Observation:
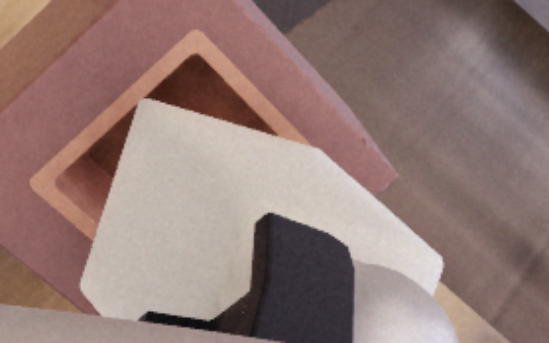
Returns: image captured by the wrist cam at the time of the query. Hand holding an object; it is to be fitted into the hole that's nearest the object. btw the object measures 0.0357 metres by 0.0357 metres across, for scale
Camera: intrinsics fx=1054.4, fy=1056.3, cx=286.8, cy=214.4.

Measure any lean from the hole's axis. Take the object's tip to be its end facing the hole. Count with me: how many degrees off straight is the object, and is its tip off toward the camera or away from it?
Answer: 5.9 degrees, away from the camera.
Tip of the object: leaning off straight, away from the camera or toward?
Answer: Away
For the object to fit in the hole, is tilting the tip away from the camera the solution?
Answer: No
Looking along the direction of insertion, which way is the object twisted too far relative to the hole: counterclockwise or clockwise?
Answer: counterclockwise
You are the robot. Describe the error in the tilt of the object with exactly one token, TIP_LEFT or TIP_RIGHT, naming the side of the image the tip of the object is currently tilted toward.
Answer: TIP_LEFT
